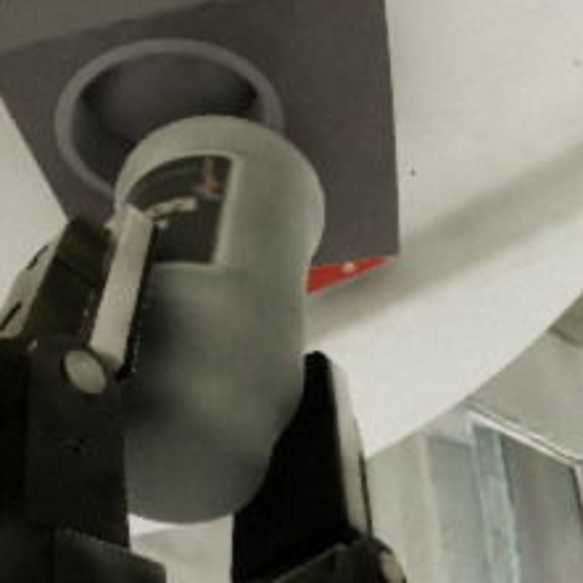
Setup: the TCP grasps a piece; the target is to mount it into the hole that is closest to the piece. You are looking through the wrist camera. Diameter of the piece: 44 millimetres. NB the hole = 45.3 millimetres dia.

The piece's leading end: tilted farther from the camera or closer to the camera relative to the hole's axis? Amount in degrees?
farther, 15 deg
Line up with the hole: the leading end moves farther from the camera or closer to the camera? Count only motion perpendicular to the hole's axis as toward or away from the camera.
closer
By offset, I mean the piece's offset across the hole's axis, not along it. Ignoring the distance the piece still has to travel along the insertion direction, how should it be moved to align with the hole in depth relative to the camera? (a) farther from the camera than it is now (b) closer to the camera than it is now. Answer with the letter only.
b
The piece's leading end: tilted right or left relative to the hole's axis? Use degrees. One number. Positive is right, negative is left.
+9
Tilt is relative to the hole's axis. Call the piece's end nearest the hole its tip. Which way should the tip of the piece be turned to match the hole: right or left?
Left
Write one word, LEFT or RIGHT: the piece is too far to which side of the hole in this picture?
RIGHT
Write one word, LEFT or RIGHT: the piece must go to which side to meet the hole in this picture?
LEFT
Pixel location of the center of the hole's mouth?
[169, 131]
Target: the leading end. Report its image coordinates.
[220, 206]
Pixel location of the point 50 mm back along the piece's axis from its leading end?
[185, 377]
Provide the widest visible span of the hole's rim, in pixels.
199 px
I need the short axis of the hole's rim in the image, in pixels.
147 px
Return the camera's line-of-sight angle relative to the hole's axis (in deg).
42 deg
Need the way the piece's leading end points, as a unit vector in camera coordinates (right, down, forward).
[0.21, -0.63, 0.75]
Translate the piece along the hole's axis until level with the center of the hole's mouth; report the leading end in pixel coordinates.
[215, 140]
